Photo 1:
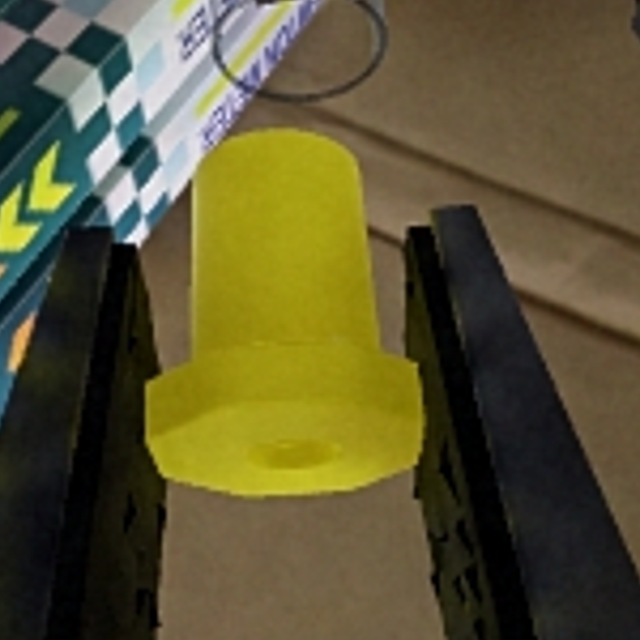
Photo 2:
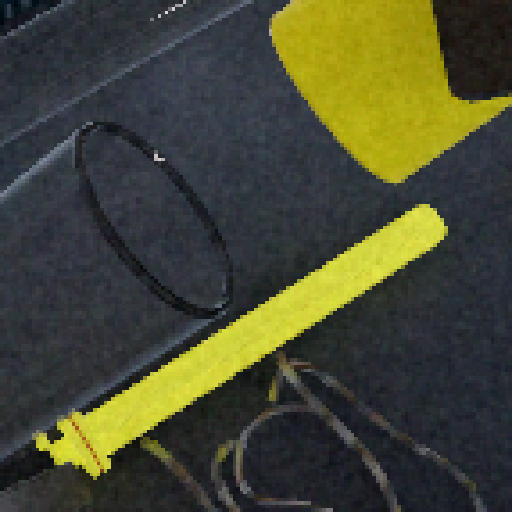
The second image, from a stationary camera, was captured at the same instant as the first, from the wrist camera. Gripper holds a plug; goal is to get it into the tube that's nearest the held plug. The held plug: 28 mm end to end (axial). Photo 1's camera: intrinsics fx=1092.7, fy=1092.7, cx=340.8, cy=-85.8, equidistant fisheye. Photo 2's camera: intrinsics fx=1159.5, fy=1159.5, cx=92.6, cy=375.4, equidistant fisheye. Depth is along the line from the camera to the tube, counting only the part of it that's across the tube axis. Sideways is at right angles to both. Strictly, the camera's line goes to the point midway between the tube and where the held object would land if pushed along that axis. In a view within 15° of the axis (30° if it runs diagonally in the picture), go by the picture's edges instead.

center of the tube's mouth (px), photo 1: (299, 48)
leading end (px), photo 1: (276, 175)
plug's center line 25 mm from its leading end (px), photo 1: (289, 417)
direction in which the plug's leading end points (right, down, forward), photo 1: [-0.08, -0.68, 0.73]
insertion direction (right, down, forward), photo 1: [-0.07, -0.66, 0.75]
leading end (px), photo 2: (335, 100)
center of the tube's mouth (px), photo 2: (160, 215)
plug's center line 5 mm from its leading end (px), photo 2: (385, 62)
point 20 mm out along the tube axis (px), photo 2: (361, 70)
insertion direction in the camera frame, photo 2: [-0.72, 0.48, 0.50]
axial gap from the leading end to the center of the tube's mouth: 16.4 mm
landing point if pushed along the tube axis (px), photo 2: (176, 214)
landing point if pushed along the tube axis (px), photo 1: (271, 49)

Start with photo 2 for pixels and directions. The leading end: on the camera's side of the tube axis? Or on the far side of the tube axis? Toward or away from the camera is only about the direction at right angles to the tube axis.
far side

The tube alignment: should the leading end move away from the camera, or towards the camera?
towards
